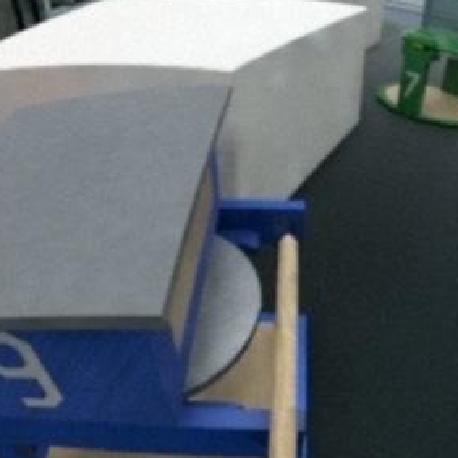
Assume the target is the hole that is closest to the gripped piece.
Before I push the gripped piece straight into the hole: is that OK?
Not yet. Tilt the gripped piece's rear end 7 deg away from the camera, pivoting on its leading end. Move the gripped piece 3 mm left and 4 mm away from the camera. Then guide it straight in.
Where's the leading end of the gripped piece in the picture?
[288, 237]
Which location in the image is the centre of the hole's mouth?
[282, 226]
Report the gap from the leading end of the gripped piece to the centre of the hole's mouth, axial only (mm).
14
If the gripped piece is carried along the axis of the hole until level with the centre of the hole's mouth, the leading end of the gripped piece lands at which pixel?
[289, 220]
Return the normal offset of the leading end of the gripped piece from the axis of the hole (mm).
5
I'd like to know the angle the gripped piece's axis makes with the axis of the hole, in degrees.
7
